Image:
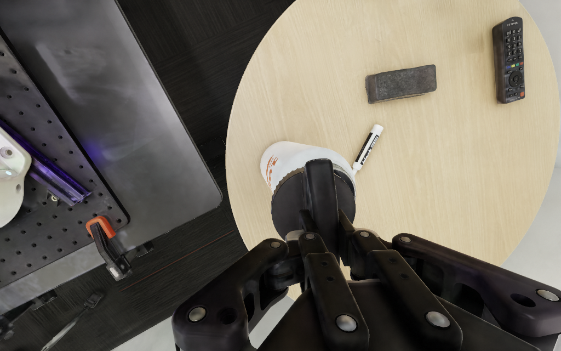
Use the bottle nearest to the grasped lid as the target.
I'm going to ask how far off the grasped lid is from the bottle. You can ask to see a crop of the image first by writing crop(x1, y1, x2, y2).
crop(180, 100, 370, 290)
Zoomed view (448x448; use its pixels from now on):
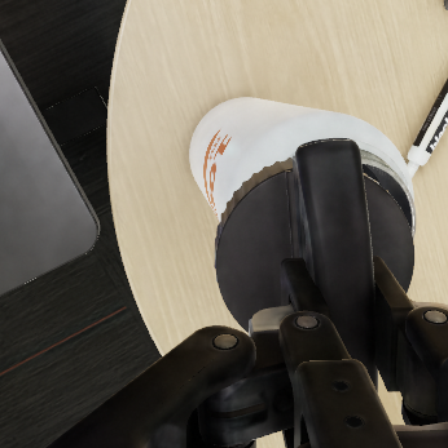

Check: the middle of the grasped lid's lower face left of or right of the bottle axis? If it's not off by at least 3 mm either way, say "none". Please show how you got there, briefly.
Leading end at [305, 244], bottle at [351, 228]
Gap along the axis ≈ 15.9 mm
Pushed straight on, it lands at [293, 233]
Its miss has a component of 57.4 px left
Scale that way ≈ 2.37 px/mm
Offset = 57.4 / 2.37 = 24.2 mm
So: left

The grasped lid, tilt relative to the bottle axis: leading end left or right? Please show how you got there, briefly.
Leading end at [305, 244]
50 mm back along its center line: [334, 296]
If it were straight, that would be at [356, 295]
The difference has a component of 22.0 px left
At about 3.33 px/mm, that's 22.0 / 3.33 = 6.6 mm
Its back end leans asin(6.6 / 50) = 8° that way, so its leading end points right
So: right

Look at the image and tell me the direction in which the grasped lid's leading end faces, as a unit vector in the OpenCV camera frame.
[-0.04, -0.18, 0.98]
